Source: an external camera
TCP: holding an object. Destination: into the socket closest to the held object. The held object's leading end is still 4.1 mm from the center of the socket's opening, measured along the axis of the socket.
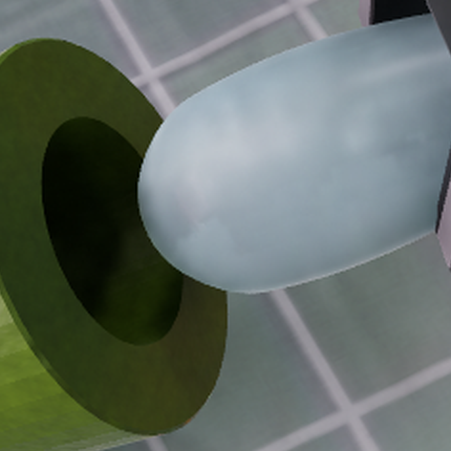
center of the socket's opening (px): (116, 228)
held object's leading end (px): (147, 224)
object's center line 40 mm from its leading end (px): (411, 123)
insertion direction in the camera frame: [-0.77, 0.30, 0.57]
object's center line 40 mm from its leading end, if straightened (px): (399, 127)
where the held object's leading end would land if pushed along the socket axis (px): (125, 232)
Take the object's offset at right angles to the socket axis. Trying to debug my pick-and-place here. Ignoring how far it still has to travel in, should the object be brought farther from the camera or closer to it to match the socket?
Closer
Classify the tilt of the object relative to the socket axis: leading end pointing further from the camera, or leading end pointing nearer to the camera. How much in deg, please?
nearer, 13°
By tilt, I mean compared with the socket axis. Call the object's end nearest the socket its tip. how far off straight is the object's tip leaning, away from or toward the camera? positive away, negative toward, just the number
-13°
